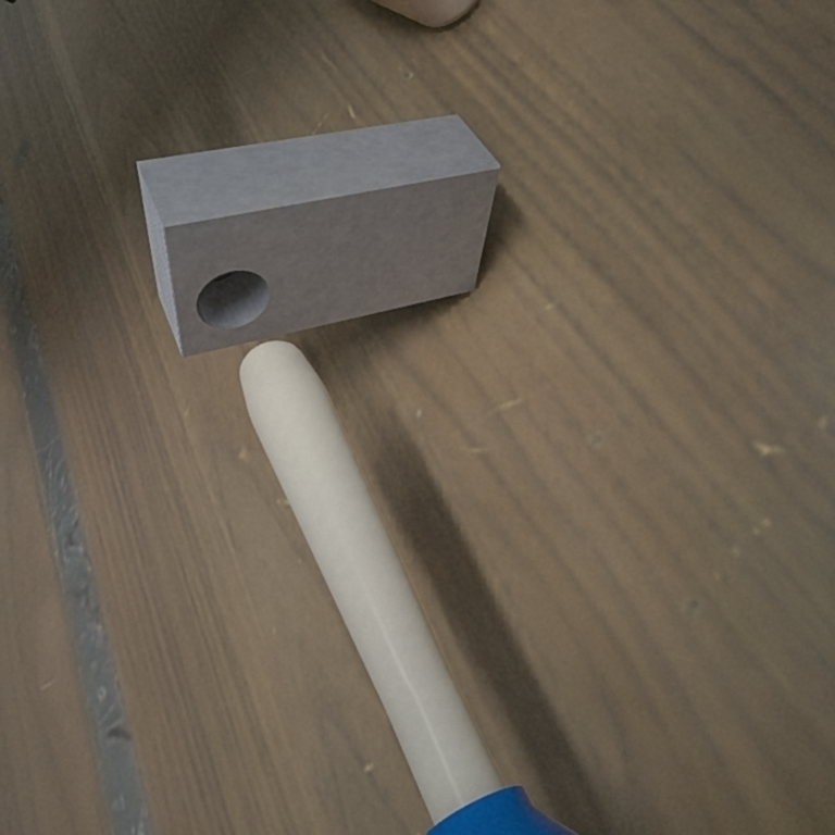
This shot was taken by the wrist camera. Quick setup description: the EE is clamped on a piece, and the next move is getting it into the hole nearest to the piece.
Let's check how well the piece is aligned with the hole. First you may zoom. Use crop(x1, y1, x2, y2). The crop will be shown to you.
crop(0, 100, 500, 600)
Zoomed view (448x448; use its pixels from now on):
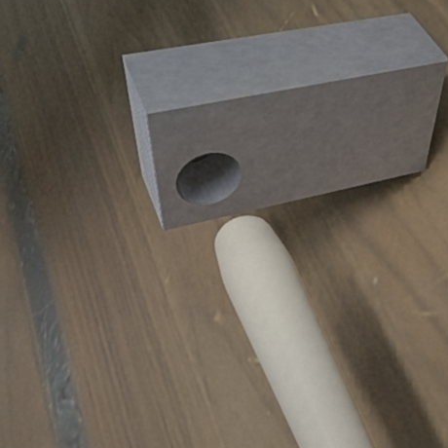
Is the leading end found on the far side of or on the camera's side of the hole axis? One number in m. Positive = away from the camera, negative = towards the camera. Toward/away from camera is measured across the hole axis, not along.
-0.0048
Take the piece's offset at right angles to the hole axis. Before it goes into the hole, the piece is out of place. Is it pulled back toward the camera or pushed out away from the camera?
Pulled back
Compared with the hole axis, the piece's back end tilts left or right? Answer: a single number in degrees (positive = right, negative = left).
-1
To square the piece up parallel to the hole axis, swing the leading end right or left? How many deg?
1° left
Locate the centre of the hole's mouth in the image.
[209, 179]
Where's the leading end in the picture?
[240, 231]
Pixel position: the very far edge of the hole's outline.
[219, 201]
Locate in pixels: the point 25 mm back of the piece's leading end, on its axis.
[273, 305]
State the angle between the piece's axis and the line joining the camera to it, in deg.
47
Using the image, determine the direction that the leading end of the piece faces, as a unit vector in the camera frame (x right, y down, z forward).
[-0.40, -0.72, 0.57]
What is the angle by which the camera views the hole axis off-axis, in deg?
44
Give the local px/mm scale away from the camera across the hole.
2.7
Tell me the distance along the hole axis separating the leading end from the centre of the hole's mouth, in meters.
0.0260
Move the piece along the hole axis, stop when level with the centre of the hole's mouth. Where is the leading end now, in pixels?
[209, 165]
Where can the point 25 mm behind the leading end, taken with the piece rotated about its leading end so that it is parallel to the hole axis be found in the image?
[275, 306]
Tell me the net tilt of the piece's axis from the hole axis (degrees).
1
